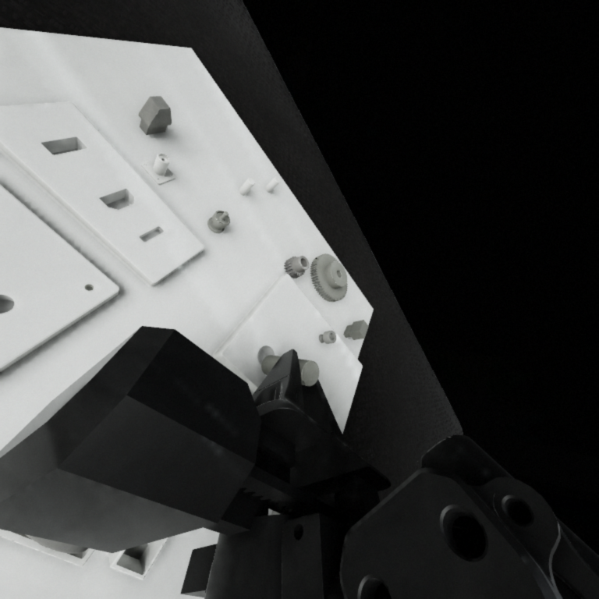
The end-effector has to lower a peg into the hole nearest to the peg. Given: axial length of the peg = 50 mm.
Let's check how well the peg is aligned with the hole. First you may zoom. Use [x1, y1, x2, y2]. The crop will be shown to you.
[230, 310, 330, 410]
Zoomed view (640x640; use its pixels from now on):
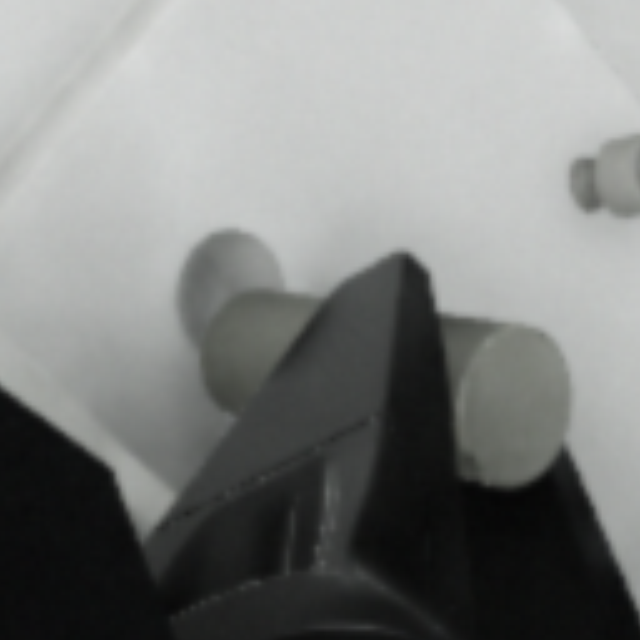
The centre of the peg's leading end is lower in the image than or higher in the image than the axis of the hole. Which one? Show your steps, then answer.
Leading end at [253, 352], hole at [233, 295]
Gap along the axis ≈ 2.9 mm
Pushed straight in, it lands at [240, 353]
Its miss has a component of 58.9 px down in the image
Scale that way ≈ 7.92 px/mm
Offset = 58.9 / 7.92 = 7.4 mm
=> lower
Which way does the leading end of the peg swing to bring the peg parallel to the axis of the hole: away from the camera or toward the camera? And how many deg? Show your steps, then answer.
Leading end at [253, 352]
30 mm back along its center line: [399, 382]
If it were straight, that would be at [407, 340]
The difference has a component of 9.5 px toward the camera
At about 6.74 px/mm, that's 9.5 / 6.74 = 1.4 mm
Its tail end leans asin(1.4 / 30) = 3° that way, so its leading end points away from the camera
=> toward, 3°
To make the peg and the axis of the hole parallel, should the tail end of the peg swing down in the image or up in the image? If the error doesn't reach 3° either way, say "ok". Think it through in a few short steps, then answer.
Leading end at [253, 352]
30 mm back along its center line: [399, 382]
If it were straight, that would be at [407, 340]
The difference has a component of 40.6 px down in the image
At about 9.19 px/mm, that's 40.6 / 9.19 = 4.4 mm
Its tail end leans asin(4.4 / 30) = 8° that way, so its leading end points up in the image
=> up
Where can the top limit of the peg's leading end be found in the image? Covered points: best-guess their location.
[254, 288]
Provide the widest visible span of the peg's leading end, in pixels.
132 px
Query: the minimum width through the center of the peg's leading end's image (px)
105 px
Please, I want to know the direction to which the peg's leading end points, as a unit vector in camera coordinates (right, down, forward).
[-0.65, 0.11, 0.75]
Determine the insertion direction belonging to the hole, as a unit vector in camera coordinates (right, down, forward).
[-0.67, 0.25, 0.70]
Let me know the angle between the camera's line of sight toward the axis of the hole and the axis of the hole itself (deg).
35°
